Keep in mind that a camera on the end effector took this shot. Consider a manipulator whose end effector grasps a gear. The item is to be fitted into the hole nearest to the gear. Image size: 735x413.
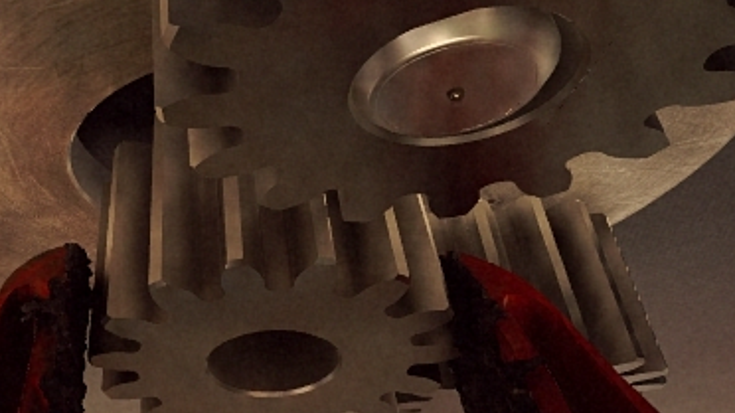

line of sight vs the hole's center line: 60 deg
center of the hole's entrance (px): [250, 162]
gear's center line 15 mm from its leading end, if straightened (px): [269, 298]
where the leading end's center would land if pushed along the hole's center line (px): [253, 163]
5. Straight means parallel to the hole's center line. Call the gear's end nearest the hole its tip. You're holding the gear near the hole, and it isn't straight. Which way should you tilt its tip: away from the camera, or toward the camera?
toward
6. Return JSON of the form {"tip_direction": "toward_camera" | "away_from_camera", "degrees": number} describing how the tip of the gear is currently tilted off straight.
{"tip_direction": "away_from_camera", "degrees": 11}
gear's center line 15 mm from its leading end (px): [265, 287]
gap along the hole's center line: 4.6 mm
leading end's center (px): [257, 192]
